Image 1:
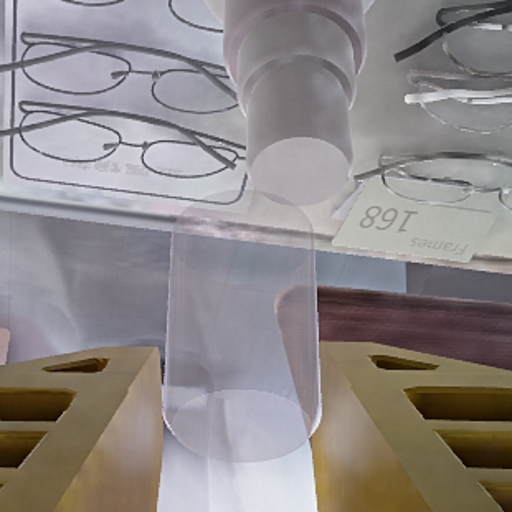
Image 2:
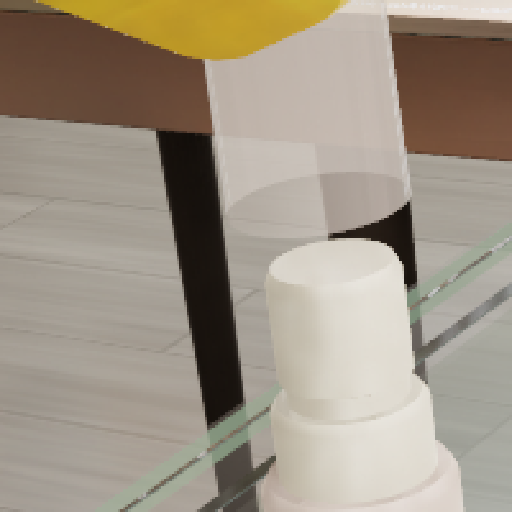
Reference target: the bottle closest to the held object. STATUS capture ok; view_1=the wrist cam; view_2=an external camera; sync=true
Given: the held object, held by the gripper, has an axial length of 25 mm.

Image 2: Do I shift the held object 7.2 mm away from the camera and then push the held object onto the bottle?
Yes. It's already straight, so go ahead.
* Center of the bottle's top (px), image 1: x=299, y=172
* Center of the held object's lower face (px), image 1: x=242, y=239
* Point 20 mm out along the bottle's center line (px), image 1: x=305, y=307
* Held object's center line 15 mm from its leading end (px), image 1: x=241, y=345
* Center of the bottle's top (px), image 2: x=331, y=261
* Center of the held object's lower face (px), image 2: x=318, y=203
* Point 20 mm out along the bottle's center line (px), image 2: x=305, y=51
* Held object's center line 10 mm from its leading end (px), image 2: x=303, y=95
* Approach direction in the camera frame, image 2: [0.15, 0.90, 0.42]
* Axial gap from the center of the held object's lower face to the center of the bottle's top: 8.2 mm
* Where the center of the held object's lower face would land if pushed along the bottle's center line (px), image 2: x=329, y=290
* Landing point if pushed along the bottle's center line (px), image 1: x=242, y=188
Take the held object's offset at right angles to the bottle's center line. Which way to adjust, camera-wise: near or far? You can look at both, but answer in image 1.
Near.
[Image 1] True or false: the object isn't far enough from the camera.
False
